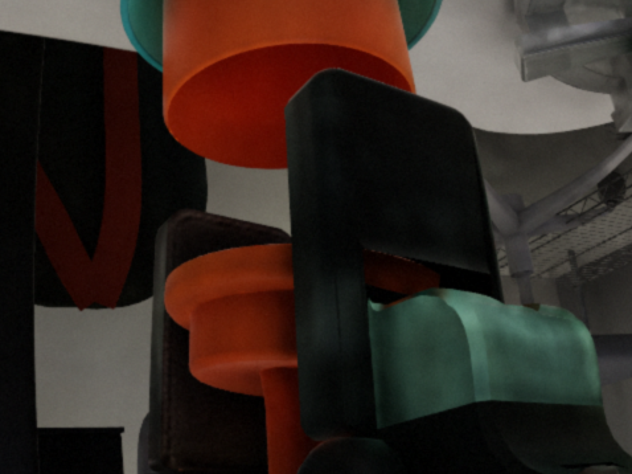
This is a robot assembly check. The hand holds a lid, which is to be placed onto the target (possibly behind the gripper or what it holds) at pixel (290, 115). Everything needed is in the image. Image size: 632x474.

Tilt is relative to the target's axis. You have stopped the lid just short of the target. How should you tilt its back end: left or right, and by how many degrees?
Right, 8°
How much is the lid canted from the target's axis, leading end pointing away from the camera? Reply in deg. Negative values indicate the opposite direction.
2
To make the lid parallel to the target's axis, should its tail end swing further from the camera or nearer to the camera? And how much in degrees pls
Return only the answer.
further, 2 deg
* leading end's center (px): [309, 296]
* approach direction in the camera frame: [-0.09, -0.95, 0.30]
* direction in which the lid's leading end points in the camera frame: [0.05, -0.94, 0.33]
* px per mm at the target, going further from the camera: 3.6
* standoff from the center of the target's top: 26.0 mm
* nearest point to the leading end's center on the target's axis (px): [311, 296]
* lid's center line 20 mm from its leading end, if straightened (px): [326, 457]
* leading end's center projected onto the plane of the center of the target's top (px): [288, 114]
